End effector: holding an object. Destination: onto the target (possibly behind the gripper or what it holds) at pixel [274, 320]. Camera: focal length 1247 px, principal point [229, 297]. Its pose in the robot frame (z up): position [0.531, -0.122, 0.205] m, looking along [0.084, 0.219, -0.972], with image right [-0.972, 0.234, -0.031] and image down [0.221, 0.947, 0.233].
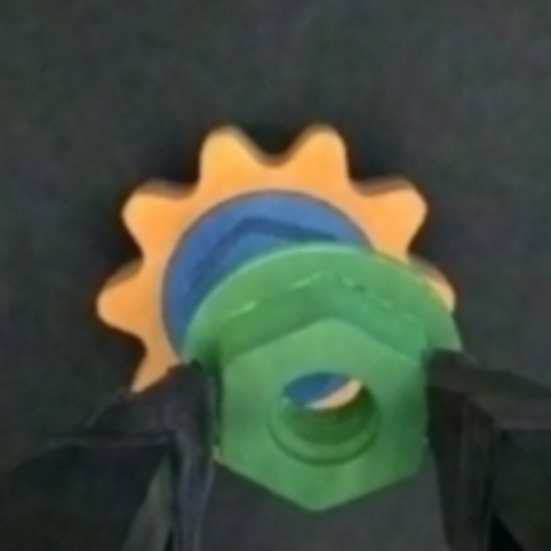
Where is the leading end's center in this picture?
[320, 363]
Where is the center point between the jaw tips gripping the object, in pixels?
[313, 375]
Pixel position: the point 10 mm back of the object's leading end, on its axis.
[323, 408]
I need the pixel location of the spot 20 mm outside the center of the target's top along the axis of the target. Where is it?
[275, 360]
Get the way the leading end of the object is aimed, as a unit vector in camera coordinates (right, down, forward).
[0.03, -0.49, 0.87]
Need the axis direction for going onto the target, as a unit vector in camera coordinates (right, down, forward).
[0.03, -0.23, 0.97]
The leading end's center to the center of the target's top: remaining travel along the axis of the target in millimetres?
Unclear from nearly end-on: roughly 17 to 36 mm. A look from the side would help.
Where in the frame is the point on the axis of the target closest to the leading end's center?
[275, 368]
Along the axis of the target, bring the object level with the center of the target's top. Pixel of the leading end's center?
[313, 315]
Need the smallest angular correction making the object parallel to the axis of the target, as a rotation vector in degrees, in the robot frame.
[15, -4, 0]
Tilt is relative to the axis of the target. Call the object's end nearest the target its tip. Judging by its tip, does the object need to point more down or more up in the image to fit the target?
down
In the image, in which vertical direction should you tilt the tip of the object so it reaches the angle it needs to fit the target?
Down
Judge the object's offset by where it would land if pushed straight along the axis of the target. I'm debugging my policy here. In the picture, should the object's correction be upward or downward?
Downward
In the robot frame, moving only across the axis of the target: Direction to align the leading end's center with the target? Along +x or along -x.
+x
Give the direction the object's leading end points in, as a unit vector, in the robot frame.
[-0.06, -0.26, -0.96]
